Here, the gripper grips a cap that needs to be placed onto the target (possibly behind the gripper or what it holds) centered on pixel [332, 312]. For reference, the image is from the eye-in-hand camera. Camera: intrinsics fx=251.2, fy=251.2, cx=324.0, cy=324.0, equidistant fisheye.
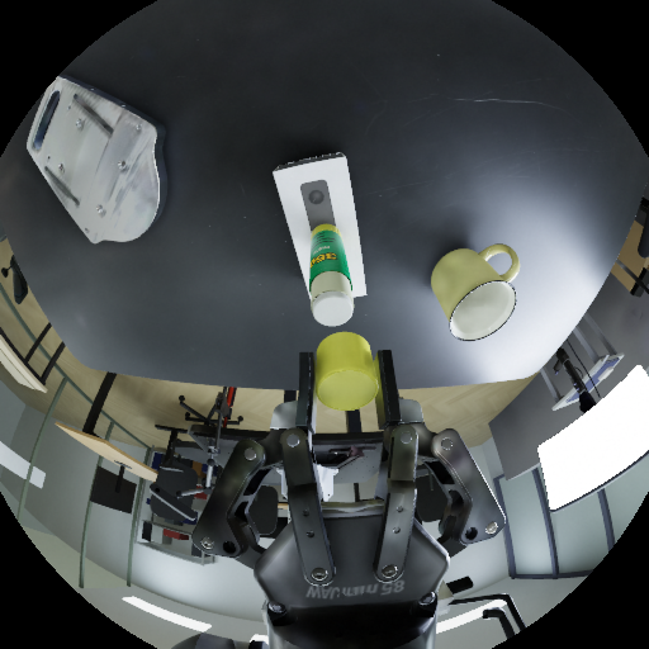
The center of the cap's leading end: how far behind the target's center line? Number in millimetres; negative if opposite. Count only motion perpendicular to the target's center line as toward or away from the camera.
8.1
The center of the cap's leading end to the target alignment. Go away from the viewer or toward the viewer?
Toward
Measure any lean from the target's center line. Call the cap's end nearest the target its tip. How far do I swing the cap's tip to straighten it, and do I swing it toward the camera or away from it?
13°, toward the camera
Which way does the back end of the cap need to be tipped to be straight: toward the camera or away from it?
The back end needs to be tipped away from the camera.
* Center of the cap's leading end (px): (343, 354)
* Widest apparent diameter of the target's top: 41 px
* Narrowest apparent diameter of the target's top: 30 px
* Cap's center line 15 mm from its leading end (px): (345, 372)
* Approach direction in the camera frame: [-0.03, -0.69, 0.72]
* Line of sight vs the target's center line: 41°
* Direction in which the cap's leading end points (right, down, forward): [0.00, -0.52, 0.85]
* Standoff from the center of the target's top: 26.9 mm
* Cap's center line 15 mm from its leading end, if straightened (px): (345, 376)
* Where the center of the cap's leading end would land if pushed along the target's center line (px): (340, 321)
